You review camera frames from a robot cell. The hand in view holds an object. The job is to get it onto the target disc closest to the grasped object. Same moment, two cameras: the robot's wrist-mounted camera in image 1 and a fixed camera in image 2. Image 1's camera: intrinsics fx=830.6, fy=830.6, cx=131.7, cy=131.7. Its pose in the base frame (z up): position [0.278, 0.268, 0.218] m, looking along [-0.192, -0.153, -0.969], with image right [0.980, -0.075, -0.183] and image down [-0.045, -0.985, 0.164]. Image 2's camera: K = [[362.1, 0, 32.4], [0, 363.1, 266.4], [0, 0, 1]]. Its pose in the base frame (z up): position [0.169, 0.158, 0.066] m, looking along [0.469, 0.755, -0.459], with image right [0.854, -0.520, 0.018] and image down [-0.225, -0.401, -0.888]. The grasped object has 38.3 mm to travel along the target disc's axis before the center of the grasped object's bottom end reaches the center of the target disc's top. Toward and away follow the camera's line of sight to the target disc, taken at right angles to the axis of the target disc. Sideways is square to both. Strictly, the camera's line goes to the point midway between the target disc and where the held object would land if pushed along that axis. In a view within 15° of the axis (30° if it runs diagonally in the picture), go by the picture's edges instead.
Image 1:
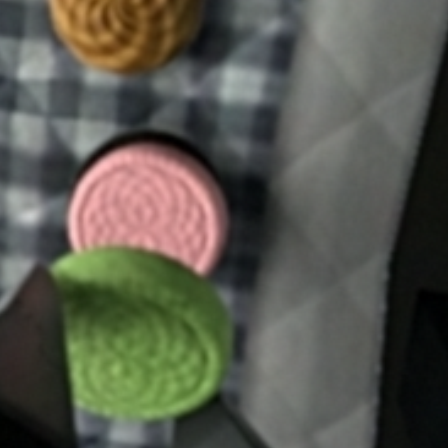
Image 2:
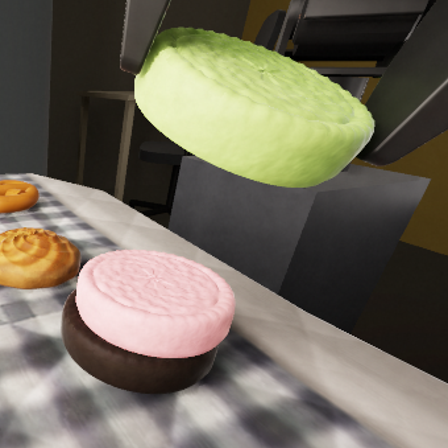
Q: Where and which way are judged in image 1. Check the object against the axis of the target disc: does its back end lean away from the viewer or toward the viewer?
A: away
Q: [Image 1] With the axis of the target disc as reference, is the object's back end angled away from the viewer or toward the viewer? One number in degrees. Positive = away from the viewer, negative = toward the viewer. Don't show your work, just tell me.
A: +22.0
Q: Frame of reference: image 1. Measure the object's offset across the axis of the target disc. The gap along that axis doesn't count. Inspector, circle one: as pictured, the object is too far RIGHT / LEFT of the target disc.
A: Right
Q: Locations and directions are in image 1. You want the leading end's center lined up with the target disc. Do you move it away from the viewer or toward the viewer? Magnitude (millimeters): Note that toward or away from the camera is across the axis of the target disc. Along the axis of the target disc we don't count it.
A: 5 mm toward
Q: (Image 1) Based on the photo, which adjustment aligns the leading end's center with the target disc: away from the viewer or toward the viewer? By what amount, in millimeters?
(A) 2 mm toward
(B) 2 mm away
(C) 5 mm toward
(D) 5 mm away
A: C
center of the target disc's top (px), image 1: [144, 229]
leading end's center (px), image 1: [131, 318]
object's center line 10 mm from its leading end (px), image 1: [123, 356]
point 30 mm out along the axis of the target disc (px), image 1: [120, 268]
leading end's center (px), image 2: [229, 123]
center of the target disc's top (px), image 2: [154, 277]
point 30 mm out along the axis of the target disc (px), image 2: [177, 160]
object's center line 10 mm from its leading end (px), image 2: [263, 71]
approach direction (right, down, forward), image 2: [-0.02, 0.89, 0.46]
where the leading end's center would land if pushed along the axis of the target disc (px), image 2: [188, 288]
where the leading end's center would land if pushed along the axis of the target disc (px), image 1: [159, 260]
